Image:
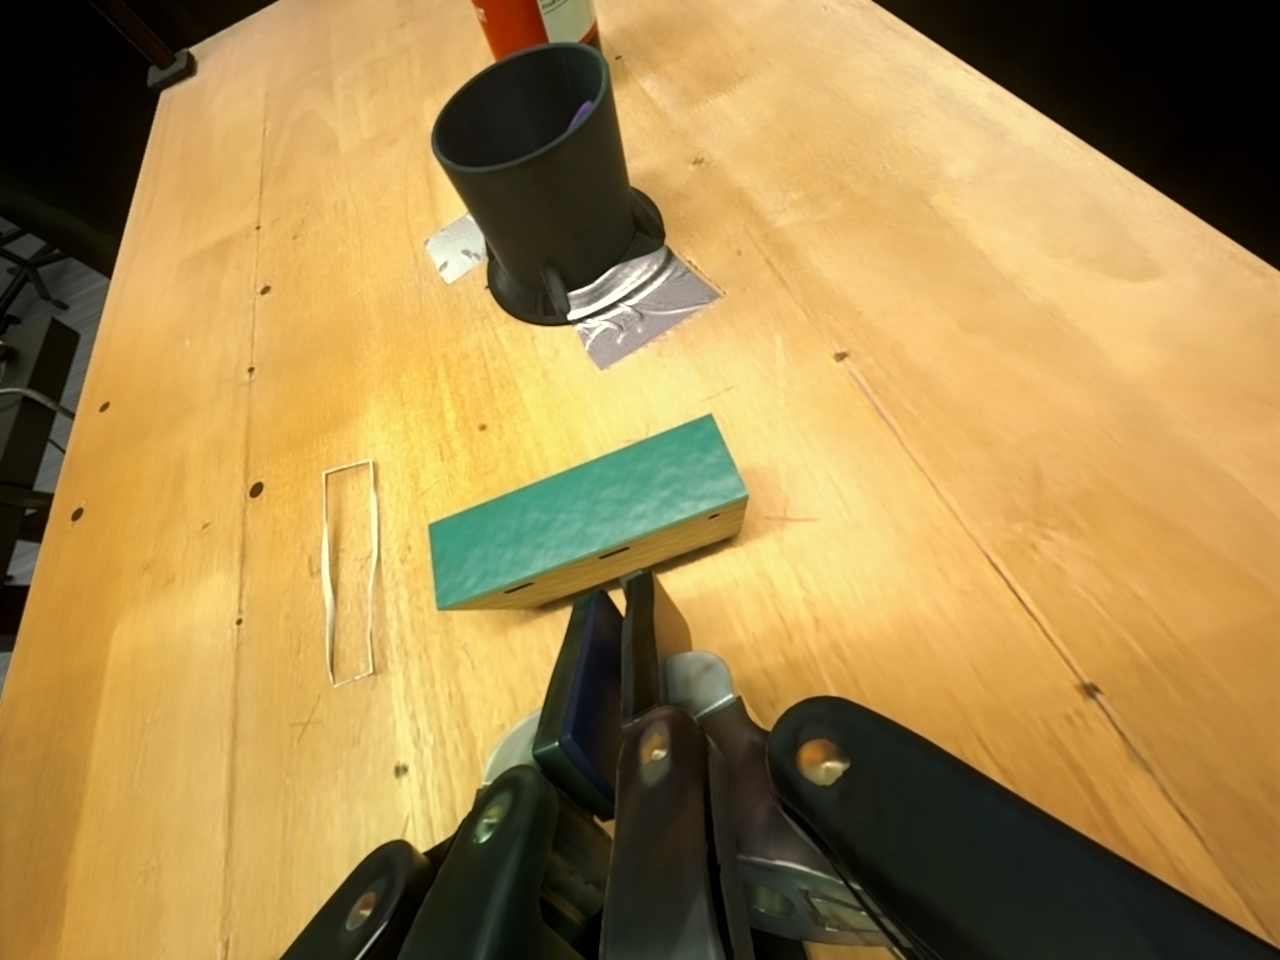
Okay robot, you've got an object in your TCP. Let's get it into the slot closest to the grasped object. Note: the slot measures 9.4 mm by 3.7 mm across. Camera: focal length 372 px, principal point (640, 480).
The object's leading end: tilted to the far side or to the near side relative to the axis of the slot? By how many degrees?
far side, 1°
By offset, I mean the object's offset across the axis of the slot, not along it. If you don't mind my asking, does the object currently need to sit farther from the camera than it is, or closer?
farther
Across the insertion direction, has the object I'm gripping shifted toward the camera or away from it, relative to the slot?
It has shifted toward the camera.
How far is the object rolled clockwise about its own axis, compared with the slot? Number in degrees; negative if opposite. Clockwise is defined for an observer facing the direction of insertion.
-22
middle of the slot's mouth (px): (614, 553)
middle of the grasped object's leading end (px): (630, 571)
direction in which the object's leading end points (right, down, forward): [-0.29, -0.87, 0.39]
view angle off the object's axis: 80°
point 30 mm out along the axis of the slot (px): (646, 664)
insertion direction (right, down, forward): [-0.30, -0.88, 0.37]
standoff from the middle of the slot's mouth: 7 mm
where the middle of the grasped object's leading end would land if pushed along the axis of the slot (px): (623, 547)
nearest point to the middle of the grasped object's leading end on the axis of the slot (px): (621, 577)
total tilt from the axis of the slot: 2°
